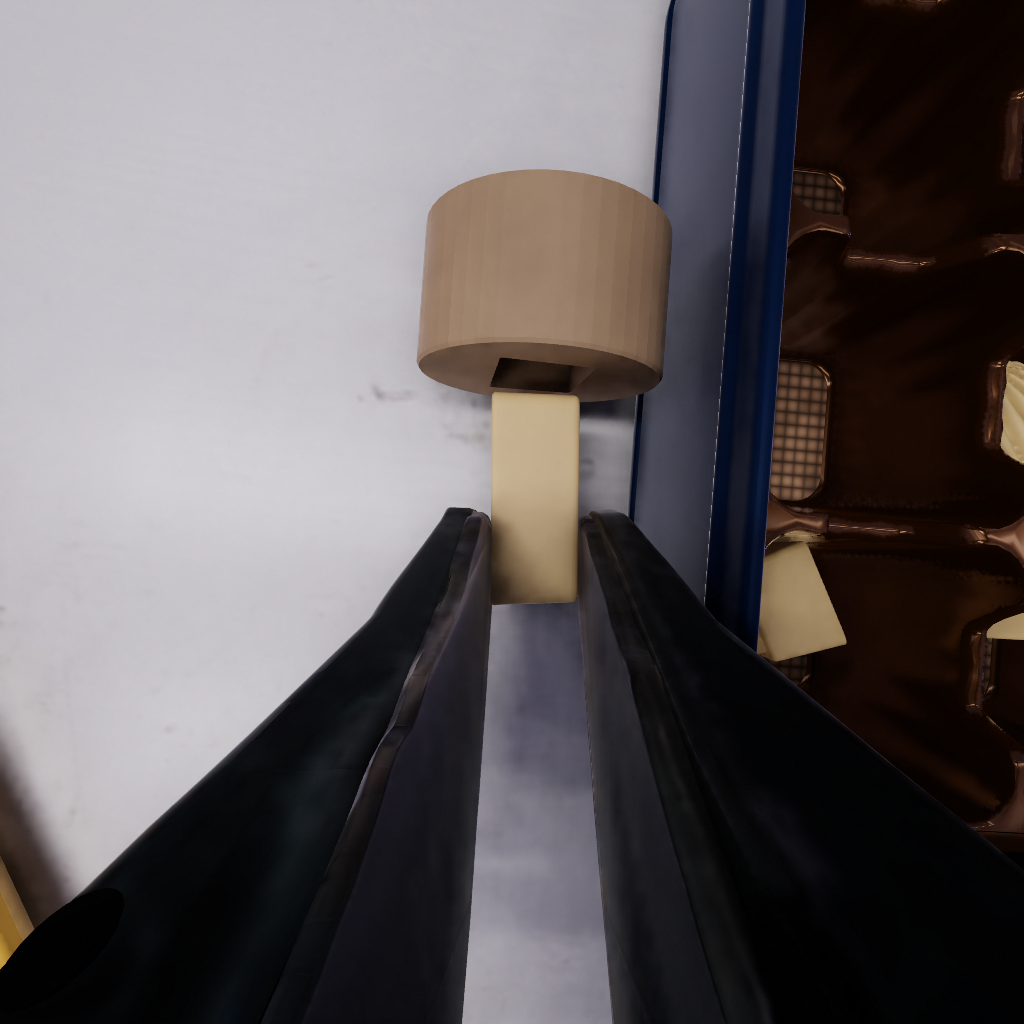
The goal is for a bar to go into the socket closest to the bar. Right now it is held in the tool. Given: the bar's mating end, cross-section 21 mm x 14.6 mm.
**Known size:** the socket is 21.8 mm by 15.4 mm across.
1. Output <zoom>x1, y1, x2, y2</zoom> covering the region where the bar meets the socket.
<zoom>330, 290, 720, 680</zoom>
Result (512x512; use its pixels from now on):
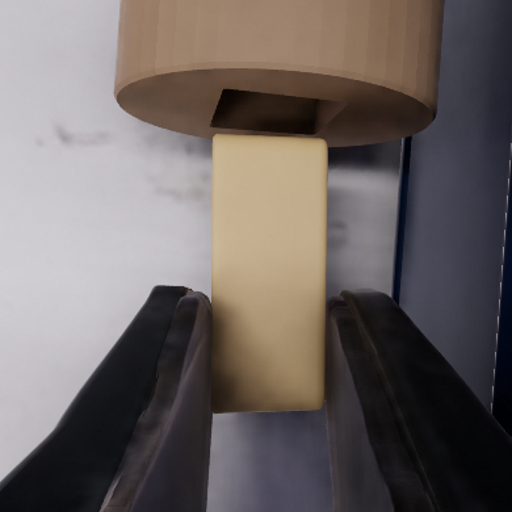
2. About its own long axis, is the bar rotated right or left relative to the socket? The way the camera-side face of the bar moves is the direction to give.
left
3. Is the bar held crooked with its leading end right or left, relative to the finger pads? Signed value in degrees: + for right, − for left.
-0.4
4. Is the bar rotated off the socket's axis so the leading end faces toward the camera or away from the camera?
toward
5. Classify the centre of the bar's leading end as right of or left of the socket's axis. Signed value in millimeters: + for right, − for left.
0
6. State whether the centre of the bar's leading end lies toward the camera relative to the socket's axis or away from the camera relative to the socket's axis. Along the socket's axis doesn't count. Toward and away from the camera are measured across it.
away
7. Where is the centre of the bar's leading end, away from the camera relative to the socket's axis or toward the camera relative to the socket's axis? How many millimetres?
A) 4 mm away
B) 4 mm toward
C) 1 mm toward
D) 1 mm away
A
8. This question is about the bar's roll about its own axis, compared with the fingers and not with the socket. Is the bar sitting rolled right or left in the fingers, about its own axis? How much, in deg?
left, 2.8 deg
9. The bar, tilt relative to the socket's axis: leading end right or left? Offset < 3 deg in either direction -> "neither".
left
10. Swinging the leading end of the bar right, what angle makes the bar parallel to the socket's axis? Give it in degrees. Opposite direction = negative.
3.9
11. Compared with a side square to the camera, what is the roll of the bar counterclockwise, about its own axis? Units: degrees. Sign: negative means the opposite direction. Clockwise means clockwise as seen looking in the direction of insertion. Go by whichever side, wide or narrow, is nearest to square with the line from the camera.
1.4
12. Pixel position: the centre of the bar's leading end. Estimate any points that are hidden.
[272, 144]
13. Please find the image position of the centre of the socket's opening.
[273, 115]
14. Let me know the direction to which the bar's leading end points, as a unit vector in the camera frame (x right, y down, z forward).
[0.00, -1.00, -0.03]
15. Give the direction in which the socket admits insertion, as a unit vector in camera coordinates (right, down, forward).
[0.07, -1.00, 0.01]
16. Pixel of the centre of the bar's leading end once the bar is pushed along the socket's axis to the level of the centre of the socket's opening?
[273, 122]
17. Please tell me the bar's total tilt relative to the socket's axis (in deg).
4.5 deg
